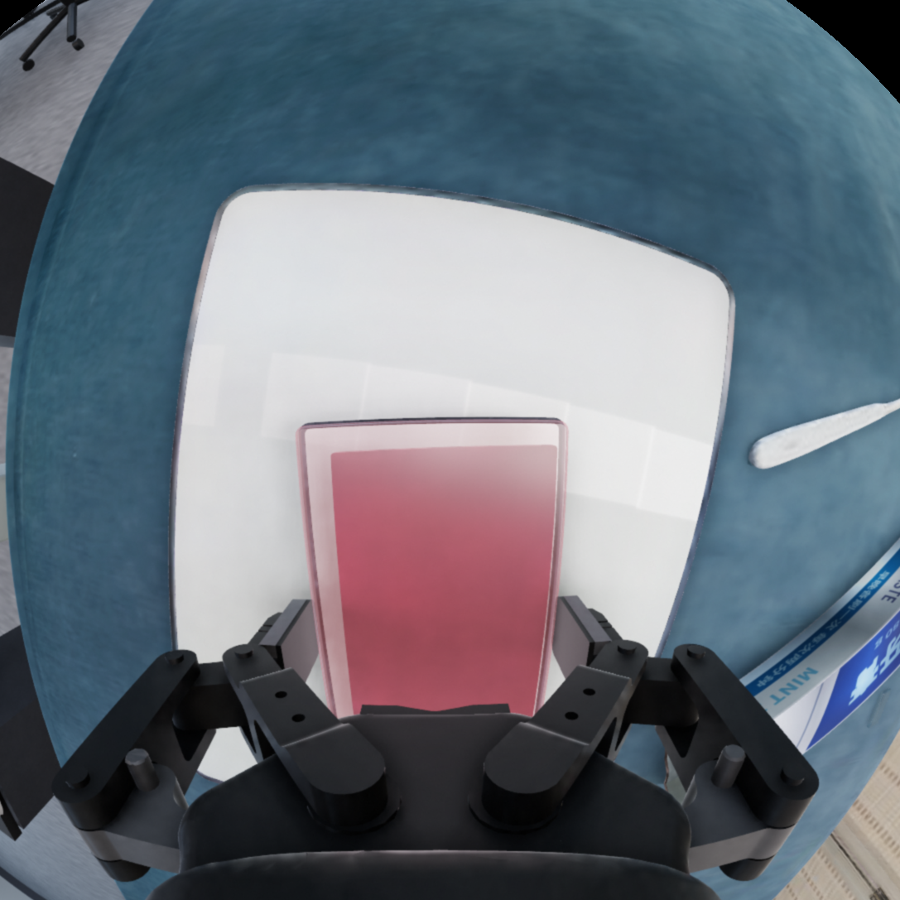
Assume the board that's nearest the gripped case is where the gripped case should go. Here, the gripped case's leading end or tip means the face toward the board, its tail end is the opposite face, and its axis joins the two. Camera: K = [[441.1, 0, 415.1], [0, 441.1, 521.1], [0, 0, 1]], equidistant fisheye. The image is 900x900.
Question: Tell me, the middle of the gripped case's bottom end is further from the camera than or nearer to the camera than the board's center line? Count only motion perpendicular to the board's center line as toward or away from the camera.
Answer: further
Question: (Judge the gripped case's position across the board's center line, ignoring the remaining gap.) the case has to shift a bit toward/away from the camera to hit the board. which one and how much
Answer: toward, 12.5 mm
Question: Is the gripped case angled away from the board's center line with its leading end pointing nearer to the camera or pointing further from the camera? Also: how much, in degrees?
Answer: 3° nearer
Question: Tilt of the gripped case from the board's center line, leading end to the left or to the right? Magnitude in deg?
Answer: 1° left
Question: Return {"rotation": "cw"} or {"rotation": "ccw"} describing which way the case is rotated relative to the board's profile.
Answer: {"rotation": "ccw"}
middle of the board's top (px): (428, 570)
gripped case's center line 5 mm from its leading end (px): (435, 624)
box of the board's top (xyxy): [187, 182, 737, 835]
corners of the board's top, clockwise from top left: (223, 182), (737, 276), (574, 835), (187, 773)
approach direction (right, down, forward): [0.04, -0.21, 0.98]
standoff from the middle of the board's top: 16.3 mm
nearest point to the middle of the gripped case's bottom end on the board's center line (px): (428, 584)
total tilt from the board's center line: 3°
